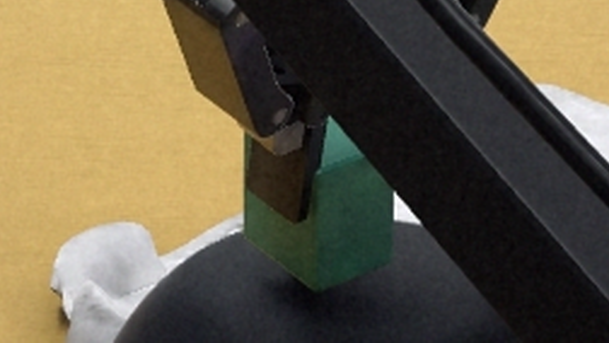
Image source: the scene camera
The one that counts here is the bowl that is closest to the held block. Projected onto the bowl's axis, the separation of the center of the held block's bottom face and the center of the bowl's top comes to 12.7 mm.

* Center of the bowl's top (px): x=356, y=273
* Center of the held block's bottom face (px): x=317, y=251
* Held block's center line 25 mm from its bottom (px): x=318, y=178
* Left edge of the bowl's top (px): x=201, y=268
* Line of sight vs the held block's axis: 57.1°
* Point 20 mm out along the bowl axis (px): x=358, y=211
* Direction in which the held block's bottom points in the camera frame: [-0.01, 0.89, 0.46]
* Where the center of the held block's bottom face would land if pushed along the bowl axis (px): x=316, y=291
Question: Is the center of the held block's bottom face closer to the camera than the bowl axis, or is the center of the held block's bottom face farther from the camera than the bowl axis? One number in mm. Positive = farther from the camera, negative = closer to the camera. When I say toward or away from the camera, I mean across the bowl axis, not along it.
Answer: -14.3
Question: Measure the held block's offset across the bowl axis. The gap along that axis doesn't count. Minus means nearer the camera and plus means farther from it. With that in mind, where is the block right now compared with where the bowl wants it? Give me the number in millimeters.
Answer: -14.3 mm
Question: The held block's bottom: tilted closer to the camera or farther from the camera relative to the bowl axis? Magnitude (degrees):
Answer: Farther, 10.1°
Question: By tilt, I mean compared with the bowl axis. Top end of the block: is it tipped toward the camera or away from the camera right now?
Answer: toward
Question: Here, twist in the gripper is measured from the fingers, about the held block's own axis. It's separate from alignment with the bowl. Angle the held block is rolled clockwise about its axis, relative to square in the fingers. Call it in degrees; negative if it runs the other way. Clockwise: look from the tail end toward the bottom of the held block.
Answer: 8.2
